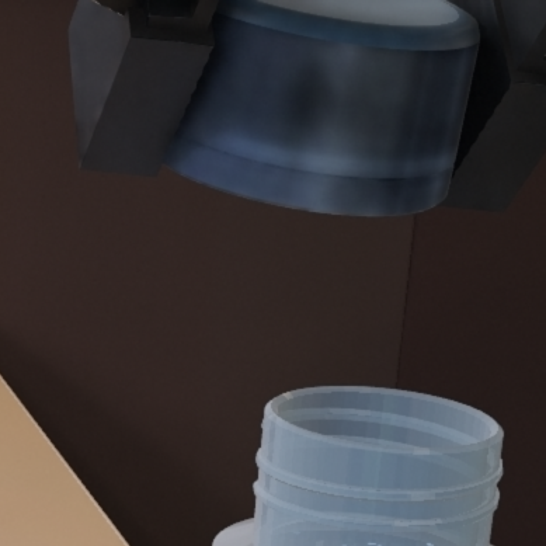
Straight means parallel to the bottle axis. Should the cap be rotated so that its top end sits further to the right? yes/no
no

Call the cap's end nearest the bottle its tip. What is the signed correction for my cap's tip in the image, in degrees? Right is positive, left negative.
6°

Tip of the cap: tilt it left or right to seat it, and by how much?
Right by 6°

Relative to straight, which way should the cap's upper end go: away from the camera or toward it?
Its upper end should go away from the camera.

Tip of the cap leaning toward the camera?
No

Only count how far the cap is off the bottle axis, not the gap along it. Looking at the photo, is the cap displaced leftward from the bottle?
Yes
